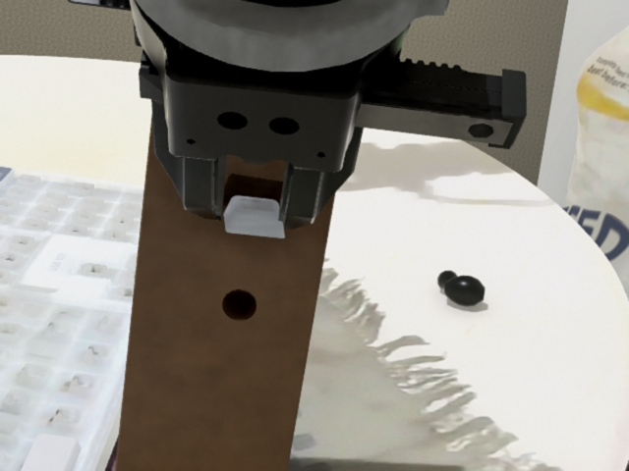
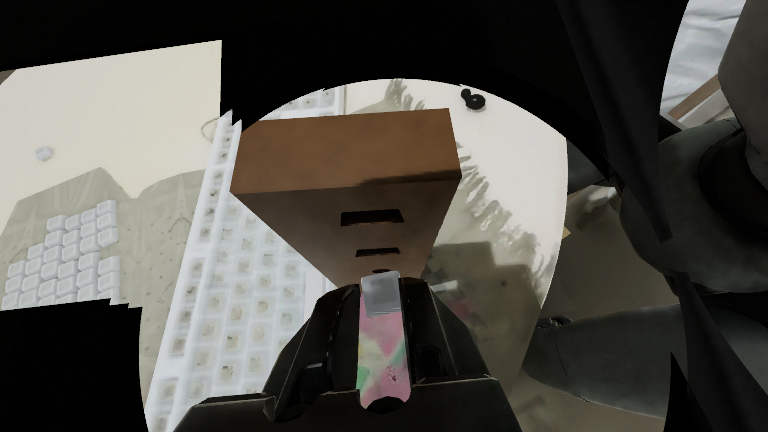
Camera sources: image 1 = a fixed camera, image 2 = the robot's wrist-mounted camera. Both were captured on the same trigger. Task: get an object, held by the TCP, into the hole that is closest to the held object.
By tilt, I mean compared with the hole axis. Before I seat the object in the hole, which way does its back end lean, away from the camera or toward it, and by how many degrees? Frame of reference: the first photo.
Toward the camera, by 4 degrees.

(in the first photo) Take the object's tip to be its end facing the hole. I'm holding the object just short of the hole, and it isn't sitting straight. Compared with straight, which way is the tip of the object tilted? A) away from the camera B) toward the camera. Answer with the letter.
A

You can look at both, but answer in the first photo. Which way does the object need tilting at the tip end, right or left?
Right

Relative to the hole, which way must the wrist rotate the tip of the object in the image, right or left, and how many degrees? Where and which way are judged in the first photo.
Right, 8 degrees

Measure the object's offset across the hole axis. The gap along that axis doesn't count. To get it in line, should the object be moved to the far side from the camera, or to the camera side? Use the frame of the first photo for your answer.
To the camera side, 1 mm.
